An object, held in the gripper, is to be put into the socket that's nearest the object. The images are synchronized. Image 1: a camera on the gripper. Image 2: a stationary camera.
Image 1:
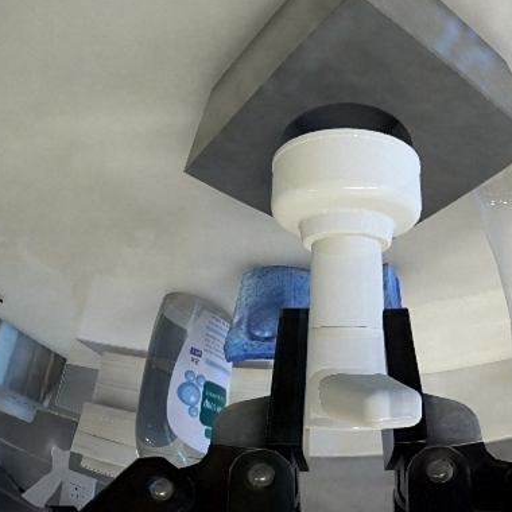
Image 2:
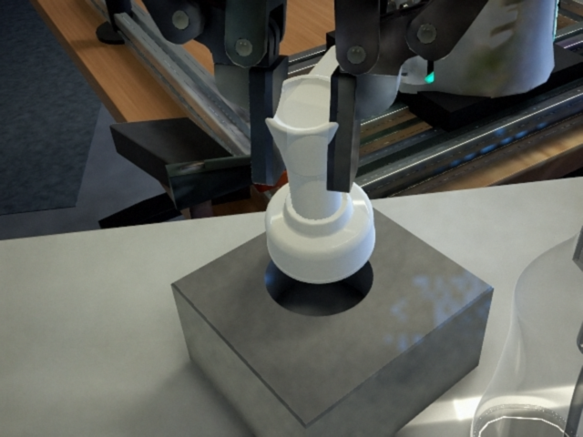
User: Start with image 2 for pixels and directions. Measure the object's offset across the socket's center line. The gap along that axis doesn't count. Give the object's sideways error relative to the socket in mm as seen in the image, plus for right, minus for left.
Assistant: +2 mm

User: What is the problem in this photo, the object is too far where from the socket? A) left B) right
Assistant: B

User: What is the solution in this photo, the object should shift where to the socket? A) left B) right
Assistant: A

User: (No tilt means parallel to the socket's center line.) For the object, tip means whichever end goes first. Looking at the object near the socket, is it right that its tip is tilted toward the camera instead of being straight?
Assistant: No

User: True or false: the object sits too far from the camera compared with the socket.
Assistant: True

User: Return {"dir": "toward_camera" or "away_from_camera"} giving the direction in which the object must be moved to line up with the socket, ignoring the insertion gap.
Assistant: {"dir": "toward_camera"}

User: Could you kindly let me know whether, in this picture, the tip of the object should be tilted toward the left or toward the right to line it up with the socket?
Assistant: The tip should be tilted toward the left.

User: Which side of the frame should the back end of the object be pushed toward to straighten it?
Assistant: Right

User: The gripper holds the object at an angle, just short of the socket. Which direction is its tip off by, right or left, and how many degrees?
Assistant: Right, 3 degrees
